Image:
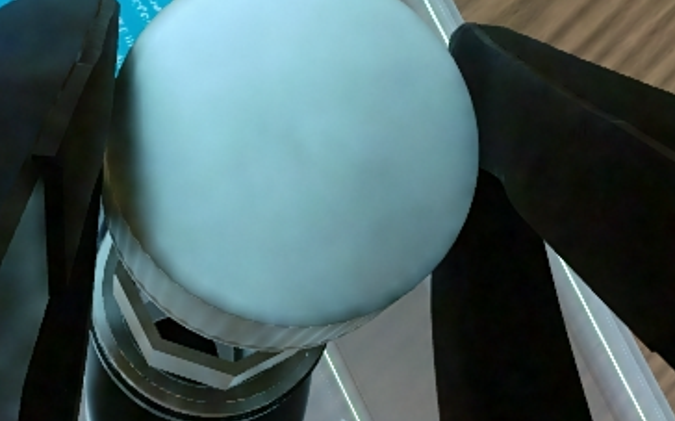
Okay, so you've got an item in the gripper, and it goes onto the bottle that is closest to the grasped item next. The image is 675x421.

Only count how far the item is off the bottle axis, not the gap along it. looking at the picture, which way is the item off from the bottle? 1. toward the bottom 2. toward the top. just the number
2
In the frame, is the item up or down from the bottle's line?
It's up from the line in the frame.
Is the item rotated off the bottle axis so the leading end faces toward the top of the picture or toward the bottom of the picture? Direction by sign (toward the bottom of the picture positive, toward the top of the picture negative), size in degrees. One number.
-3
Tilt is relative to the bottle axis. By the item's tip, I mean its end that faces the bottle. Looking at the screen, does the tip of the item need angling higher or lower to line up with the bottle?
Lower
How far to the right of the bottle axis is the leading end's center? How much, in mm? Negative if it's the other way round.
1.1
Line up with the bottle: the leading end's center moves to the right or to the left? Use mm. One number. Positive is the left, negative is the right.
1.1
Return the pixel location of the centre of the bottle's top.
(225, 265)
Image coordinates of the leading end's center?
(269, 181)
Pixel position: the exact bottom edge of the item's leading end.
(271, 351)
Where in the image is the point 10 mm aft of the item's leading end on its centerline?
(285, 152)
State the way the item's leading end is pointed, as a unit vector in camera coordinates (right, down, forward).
[-0.08, 0.28, 0.96]
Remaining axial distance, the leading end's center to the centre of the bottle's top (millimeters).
Unclear from nearly end-on: roughly 25 to 40 mm. A side view would help.
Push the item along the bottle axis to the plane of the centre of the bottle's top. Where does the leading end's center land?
(235, 255)
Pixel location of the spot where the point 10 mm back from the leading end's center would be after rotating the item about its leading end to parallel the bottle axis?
(285, 146)
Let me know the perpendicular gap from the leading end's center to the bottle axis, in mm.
1.6
